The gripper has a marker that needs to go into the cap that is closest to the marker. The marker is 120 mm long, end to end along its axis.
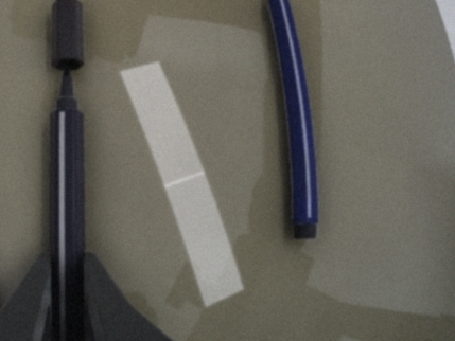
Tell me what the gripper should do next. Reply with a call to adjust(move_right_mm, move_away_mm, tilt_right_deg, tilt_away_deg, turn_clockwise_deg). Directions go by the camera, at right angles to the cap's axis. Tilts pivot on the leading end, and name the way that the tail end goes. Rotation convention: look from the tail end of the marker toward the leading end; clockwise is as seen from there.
adjust(0.3, 0.8, 1, 2, 0)

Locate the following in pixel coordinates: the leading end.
[66, 65]

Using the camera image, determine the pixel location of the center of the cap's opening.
[67, 64]

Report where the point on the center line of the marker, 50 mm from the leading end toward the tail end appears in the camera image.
[67, 214]

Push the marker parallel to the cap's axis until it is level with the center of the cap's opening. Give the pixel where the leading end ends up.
[66, 63]

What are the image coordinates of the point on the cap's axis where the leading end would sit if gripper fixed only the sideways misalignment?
[67, 66]

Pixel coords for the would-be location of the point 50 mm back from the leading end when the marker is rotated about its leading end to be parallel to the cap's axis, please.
[69, 214]
